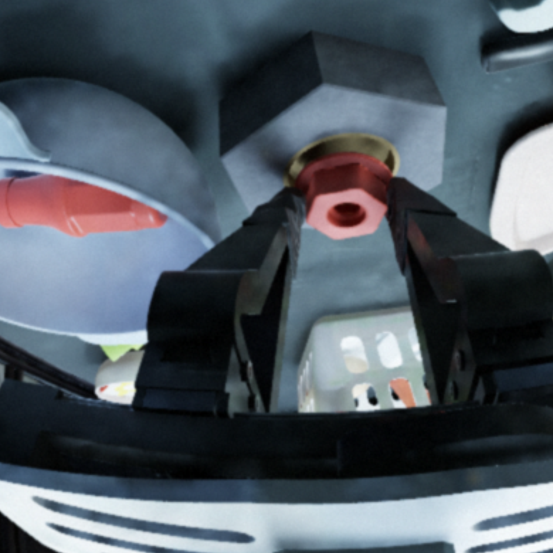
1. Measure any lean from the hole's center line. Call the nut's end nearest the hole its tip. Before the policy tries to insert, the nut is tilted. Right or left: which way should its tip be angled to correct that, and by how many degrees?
Left, 6.9 degrees
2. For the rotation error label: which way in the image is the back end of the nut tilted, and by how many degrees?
Left, 6.9°
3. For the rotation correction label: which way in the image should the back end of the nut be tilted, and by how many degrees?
Right, 6.9°
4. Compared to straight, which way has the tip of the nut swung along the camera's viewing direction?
Away from the camera
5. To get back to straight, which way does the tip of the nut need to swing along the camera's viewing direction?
Toward the camera
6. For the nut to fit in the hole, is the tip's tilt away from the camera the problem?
Yes
